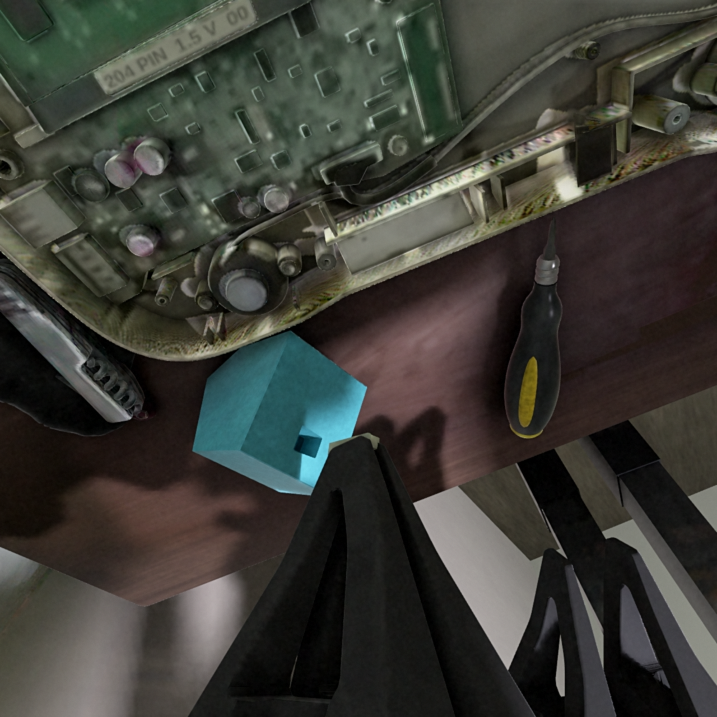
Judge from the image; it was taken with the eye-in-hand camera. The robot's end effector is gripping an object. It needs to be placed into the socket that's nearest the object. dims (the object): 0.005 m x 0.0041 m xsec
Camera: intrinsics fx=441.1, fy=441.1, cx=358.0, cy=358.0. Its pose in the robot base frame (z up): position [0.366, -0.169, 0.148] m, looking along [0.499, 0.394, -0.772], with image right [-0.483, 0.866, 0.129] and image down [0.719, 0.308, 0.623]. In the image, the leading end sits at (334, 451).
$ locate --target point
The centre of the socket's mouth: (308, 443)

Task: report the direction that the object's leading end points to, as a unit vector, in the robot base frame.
[0.88, -0.22, -0.43]

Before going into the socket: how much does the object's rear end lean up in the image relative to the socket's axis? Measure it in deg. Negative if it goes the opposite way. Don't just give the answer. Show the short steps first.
Leading end at (334, 451)
10 mm back along its center line: (355, 446)
If it were straight, that would be at (356, 451)
The difference has a component of 5.0 px up in the image
At about 3.46 px/mm, that's 5.0 / 3.46 = 1.4 mm
Its rear end leans asin(1.4 / 10) = 8° that way, so its leading end points down in the image
Final answer: 8

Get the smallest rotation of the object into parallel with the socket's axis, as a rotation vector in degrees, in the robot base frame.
[0, 8, -3]

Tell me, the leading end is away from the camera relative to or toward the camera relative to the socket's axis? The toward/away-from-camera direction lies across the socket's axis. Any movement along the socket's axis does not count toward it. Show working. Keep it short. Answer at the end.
Leading end at (334, 451), socket at (308, 443)
Gap along the axis ≈ 16.9 mm
Pushed straight in, it lands at (301, 451)
Its miss has a component of 6.6 px toward the camera
Scale that way ≈ 2.37 px/mm
Offset = 6.6 / 2.37 = 2.8 mm
Final answer: Toward

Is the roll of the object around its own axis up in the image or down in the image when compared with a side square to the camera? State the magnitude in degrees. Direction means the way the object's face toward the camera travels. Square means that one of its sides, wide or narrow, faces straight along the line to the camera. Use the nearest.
Up, 26 deg

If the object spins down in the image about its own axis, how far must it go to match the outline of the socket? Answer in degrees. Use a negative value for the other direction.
-8

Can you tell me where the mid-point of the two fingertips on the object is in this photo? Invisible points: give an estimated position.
(357, 445)

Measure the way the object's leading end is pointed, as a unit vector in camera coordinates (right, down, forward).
[-0.67, 0.30, 0.68]
